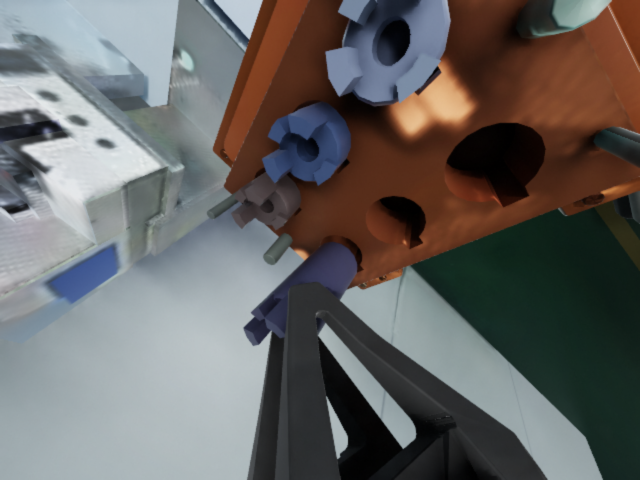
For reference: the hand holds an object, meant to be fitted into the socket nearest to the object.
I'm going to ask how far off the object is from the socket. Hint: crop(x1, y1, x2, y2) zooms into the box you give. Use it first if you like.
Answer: crop(170, 160, 430, 420)
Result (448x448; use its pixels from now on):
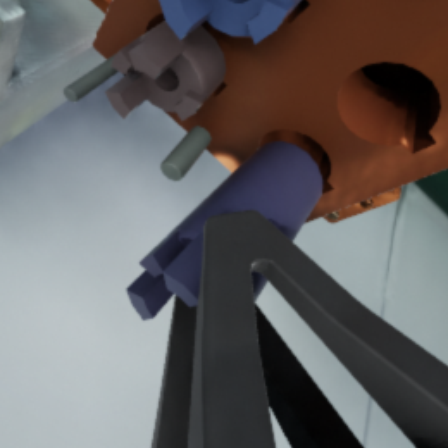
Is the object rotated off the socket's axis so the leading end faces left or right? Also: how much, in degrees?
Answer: right, 9.2°
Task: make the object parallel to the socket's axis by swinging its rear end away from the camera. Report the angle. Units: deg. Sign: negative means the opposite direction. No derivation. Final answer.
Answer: 7.3
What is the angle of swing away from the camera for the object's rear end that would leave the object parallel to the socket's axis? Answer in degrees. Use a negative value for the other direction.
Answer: 7.3
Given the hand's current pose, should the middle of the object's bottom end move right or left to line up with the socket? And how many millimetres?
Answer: right, 2.1 mm
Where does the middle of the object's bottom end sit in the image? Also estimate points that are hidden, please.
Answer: (285, 174)
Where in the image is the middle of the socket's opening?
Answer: (297, 164)
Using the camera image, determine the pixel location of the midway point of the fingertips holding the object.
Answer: (214, 243)
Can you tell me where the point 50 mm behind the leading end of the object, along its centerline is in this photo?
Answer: (203, 275)
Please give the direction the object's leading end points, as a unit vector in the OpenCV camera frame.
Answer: [0.48, -0.44, 0.76]
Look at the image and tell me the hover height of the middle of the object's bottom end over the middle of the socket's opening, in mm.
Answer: 7.6 mm
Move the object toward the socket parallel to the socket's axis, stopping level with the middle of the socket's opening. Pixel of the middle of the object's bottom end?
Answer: (292, 161)
